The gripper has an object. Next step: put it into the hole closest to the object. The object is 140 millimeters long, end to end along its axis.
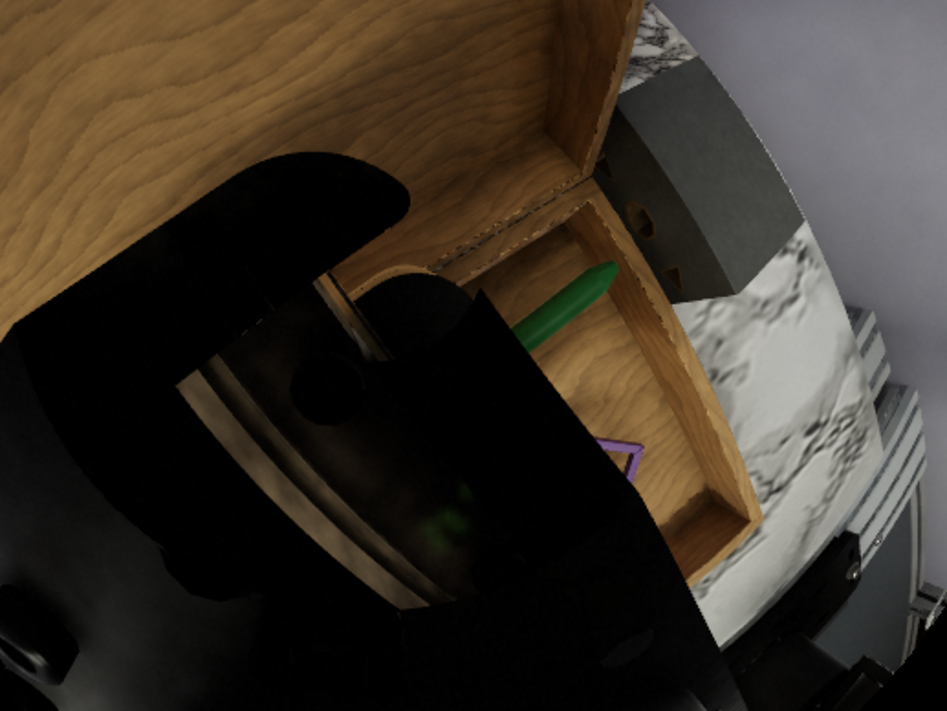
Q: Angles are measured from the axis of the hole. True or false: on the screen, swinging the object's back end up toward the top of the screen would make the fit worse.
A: False
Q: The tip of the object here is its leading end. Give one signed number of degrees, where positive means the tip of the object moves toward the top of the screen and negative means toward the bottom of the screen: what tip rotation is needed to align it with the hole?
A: -3
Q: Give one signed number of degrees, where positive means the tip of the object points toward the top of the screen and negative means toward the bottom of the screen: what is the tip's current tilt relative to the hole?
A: 3
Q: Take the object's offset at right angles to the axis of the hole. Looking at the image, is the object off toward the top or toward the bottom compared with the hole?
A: It's off toward the bottom of the image.
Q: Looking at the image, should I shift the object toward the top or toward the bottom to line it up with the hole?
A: Shift it toward the top of the image.
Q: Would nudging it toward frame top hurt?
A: No
